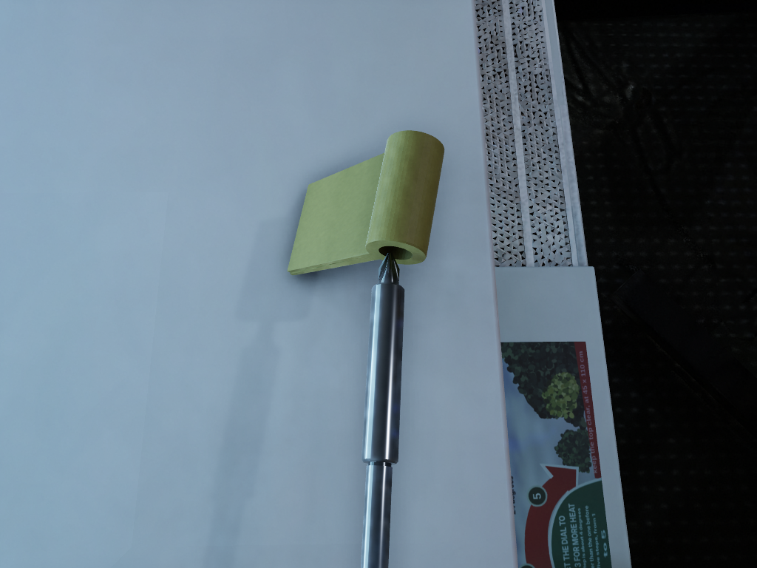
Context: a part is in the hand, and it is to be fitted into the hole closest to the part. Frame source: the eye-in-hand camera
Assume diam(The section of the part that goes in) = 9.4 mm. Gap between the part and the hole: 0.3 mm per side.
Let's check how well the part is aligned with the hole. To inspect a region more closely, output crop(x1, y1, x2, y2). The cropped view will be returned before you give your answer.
crop(300, 230, 440, 370)
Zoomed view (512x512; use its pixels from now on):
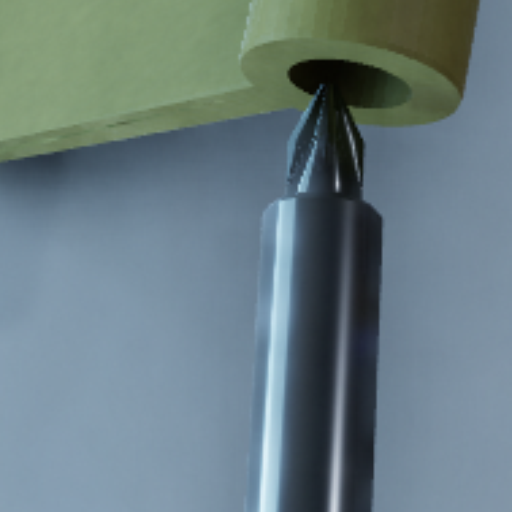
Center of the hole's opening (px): [349, 84]
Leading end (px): [329, 84]
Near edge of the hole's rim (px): [354, 61]
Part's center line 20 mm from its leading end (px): [317, 321]
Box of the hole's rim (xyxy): [287, 58, 412, 108]
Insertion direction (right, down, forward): [0.18, -0.94, 0.30]

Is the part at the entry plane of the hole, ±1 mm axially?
Yes
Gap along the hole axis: 0.2 mm
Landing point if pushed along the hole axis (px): [329, 82]

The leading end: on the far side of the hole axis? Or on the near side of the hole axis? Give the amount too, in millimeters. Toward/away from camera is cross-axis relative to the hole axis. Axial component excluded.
0.4 mm to the far side

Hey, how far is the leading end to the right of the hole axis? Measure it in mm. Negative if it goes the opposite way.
-1.6

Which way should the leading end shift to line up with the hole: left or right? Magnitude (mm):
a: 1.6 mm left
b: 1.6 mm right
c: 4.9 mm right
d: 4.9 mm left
b

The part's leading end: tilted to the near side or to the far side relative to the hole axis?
Far side

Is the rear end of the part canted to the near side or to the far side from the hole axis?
Near side
